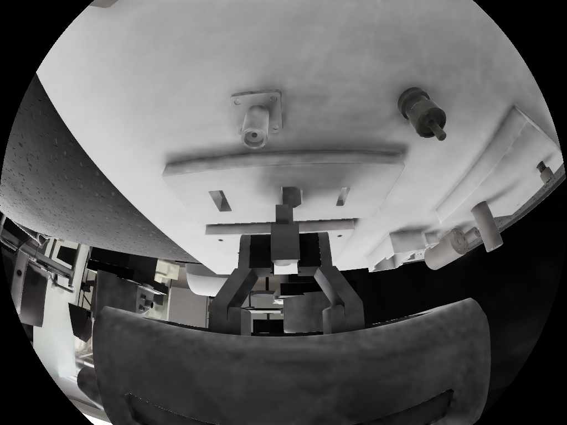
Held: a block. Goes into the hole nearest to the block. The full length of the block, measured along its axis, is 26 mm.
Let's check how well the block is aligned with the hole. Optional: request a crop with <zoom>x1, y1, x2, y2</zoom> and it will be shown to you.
<zoom>240, 160, 350, 270</zoom>
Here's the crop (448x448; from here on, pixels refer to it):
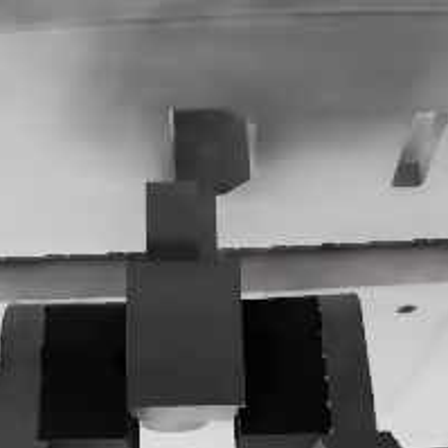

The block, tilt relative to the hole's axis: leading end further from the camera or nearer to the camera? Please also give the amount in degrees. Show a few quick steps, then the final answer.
If it were straight, the block would be seen about 58° from end-on
It's seen about 70° from end-on
Its rear end leans 70 - 58 = 12° further from the camera, so its leading end points nearer to the camera
So: 12 degrees nearer

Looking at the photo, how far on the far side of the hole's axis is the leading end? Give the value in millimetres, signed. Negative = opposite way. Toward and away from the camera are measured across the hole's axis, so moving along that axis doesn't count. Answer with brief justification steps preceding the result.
Leading end at [180, 205], hole at [212, 156]
Gap along the axis ≈ 5.2 mm
Pushed straight in, it lands at [179, 171]
Its miss has a component of 13.6 px further from the camera
Scale that way ≈ 4.5 px/mm
Offset = 13.6 / 4.5 = 3.0 mm
So: 3.0

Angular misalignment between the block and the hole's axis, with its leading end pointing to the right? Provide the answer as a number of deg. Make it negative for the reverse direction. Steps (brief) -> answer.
Leading end at [180, 205]
20 mm back along its center line: [184, 365]
If it were straight, that would be at [185, 356]
The difference has a component of 2.4 px to the left
At about 8.68 px/mm, that's 2.4 / 8.68 = 0.3 mm
Its rear end leans asin(0.3 / 20) = 1° that way, so its leading end points to the right
So: 1

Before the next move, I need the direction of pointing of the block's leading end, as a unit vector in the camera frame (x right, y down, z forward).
[-0.02, -0.94, 0.33]

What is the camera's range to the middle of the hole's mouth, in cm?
10.0 cm
